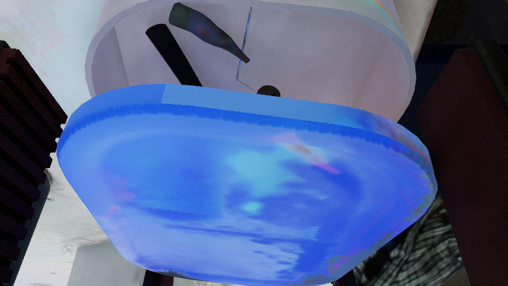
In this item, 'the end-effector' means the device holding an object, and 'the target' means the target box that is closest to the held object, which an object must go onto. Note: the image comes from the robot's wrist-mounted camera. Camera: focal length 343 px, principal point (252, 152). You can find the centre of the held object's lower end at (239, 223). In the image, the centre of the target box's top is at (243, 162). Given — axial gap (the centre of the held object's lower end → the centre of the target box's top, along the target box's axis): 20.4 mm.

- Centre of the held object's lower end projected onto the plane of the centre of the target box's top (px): (240, 174)
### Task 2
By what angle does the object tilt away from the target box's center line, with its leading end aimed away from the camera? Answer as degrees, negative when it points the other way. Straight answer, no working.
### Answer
-1
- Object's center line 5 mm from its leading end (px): (237, 236)
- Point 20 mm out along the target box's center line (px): (242, 212)
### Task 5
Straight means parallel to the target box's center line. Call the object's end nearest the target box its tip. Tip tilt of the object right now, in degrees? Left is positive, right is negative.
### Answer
-5°
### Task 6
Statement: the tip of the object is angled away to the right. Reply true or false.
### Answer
true
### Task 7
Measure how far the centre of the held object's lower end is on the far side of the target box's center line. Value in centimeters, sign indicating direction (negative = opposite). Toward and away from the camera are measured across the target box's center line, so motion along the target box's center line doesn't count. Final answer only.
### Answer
0.84
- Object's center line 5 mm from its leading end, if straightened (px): (239, 236)
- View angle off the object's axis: 68°
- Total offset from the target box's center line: 0.85 cm
